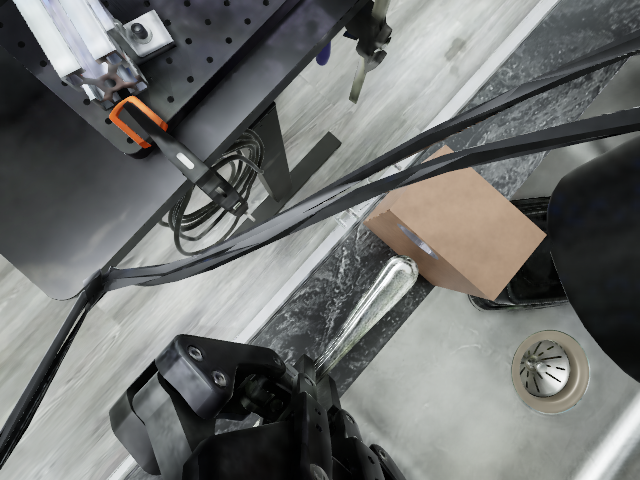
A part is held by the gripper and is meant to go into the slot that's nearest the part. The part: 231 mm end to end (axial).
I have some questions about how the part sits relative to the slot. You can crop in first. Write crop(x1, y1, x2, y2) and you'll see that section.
crop(320, 190, 480, 350)
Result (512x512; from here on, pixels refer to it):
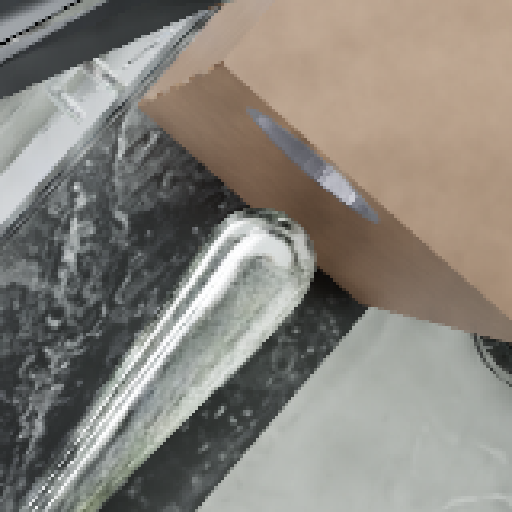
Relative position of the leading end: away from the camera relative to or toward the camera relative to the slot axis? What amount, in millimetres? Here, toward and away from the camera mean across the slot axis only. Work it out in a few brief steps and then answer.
Leading end at [295, 222], slot at [312, 165]
Gap along the axis ≈ 8.6 mm
Pushed straight in, it lands at [323, 189]
Its miss has a component of 13.3 px away from the camera
Scale that way ≈ 1.47 px/mm
Offset = 13.3 / 1.47 = 9.0 mm
Answer: Away, 9.0 mm
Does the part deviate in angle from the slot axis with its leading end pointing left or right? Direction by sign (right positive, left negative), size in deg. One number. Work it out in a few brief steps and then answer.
Leading end at [295, 222]
50 mm back along its center line: [131, 415]
If it were straight, that would be at [132, 416]
The difference has a component of 1.7 px left
At about 5.38 px/mm, that's 1.7 / 5.38 = 0.3 mm
Its rear end leans asin(0.3 / 50) = 0° that way
Answer: 0
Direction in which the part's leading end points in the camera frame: [0.66, -0.75, 0.04]
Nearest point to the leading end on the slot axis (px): [283, 199]
